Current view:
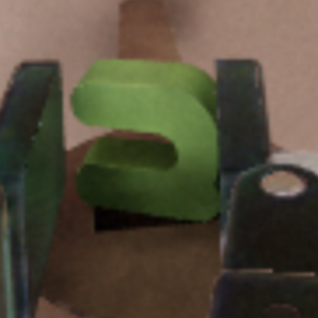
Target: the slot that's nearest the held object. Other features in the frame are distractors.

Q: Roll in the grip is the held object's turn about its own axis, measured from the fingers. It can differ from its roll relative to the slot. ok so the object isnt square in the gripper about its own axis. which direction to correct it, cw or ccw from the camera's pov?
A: ccw
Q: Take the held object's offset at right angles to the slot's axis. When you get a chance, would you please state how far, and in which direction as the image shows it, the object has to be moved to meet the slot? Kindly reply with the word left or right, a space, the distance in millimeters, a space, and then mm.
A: right 1.5 mm
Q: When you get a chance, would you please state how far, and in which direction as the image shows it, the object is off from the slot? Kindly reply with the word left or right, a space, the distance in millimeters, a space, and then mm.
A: left 1.5 mm
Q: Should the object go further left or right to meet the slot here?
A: right
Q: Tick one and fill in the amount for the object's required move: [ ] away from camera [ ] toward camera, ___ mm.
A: Away from camera, 1.7 mm
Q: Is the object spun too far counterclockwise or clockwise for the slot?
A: Clockwise
